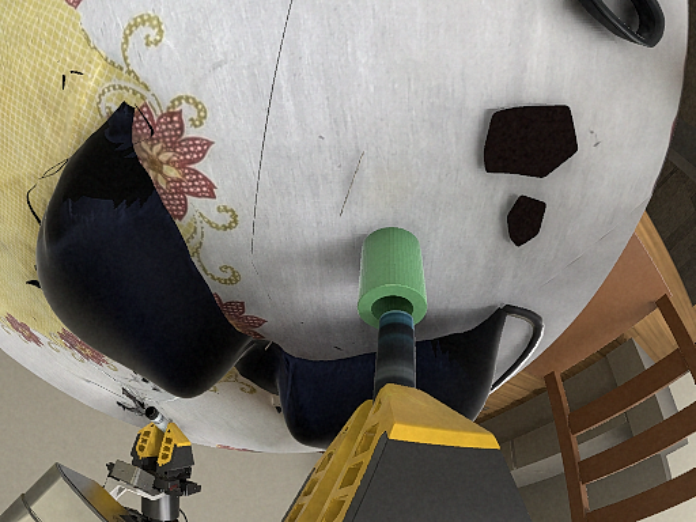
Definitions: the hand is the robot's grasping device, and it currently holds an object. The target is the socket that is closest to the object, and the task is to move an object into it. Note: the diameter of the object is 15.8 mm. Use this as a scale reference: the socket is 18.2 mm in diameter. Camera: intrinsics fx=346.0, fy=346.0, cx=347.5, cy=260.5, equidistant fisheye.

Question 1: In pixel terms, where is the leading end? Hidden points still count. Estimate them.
(396, 320)

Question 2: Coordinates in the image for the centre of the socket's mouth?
(392, 309)

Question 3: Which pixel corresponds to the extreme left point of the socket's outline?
(371, 310)

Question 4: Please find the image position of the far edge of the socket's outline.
(392, 322)

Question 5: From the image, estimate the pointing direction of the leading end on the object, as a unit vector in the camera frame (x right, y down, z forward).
[0.10, -0.67, 0.73]

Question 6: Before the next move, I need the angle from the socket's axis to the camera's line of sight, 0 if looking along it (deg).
50

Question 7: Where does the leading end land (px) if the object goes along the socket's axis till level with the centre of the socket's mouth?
(396, 317)

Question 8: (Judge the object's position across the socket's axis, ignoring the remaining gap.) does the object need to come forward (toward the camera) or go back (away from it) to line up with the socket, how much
forward, 5 mm

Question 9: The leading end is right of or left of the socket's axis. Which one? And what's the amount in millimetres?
2 mm right

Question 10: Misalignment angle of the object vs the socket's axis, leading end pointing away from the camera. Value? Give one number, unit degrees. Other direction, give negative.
-1
